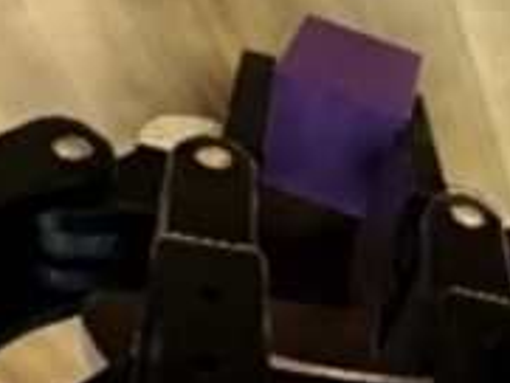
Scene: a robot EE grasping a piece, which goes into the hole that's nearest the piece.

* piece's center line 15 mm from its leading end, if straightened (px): [329, 103]
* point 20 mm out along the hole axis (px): [310, 179]
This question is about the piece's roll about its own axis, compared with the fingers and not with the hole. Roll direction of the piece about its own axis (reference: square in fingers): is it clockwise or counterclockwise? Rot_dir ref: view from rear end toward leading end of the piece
clockwise
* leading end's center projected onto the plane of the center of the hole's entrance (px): [309, 209]
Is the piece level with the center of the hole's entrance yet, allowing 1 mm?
no
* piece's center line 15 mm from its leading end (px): [339, 105]
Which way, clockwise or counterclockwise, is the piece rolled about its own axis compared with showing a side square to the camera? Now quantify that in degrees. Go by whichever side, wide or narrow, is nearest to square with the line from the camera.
1 degree clockwise
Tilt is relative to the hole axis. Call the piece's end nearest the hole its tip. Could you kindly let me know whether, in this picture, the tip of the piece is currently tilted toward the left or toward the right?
The tip is tilted toward the left.
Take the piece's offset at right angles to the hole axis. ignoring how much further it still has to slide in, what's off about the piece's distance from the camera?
it's too far
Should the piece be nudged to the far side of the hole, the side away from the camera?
No
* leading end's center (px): [319, 161]
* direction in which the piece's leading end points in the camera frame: [-0.25, 0.84, 0.48]
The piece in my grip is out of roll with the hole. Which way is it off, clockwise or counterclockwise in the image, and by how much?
Clockwise, by 13°.
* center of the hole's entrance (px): [297, 251]
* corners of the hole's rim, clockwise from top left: [238, 198], [360, 213], [364, 308], [223, 293]
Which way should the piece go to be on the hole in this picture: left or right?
left
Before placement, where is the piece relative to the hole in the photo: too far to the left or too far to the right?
It's too far to the right.
